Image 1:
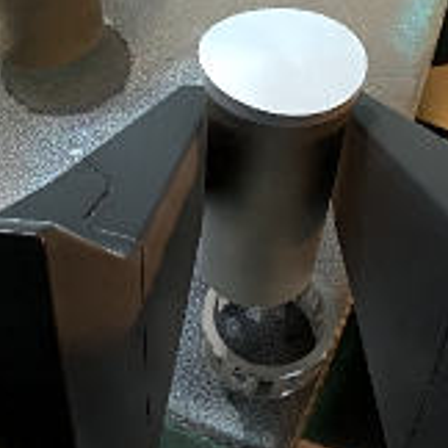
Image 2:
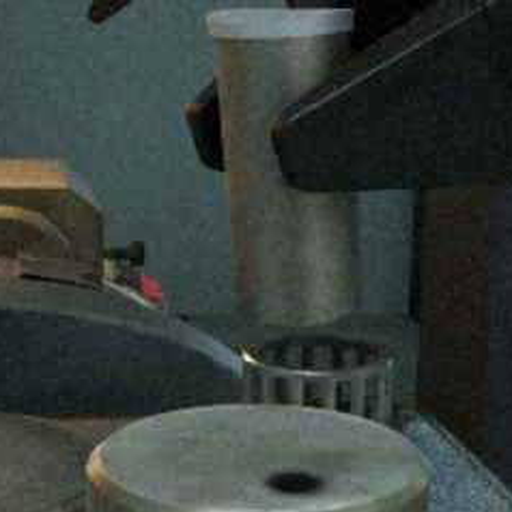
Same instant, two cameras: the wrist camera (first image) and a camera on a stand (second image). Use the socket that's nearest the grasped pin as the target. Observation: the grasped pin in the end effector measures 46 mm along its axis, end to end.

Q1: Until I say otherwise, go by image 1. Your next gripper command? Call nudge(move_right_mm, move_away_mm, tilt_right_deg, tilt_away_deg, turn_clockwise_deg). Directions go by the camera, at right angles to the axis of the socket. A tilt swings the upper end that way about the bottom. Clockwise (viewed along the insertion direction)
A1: nudge(4.5, -5.4, 2, -7, 0)
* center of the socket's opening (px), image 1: (270, 313)
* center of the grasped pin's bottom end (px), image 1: (256, 261)
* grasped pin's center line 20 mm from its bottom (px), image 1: (266, 186)
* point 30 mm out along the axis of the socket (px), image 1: (293, 231)
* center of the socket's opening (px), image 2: (318, 352)
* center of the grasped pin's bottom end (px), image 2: (300, 308)
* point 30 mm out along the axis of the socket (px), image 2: (325, 169)
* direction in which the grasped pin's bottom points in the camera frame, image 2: [0.04, 0.95, 0.30]
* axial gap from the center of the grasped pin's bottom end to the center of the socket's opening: 8.7 mm
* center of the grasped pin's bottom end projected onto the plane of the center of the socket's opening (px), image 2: (298, 362)
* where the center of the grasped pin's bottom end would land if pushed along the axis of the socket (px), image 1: (252, 282)
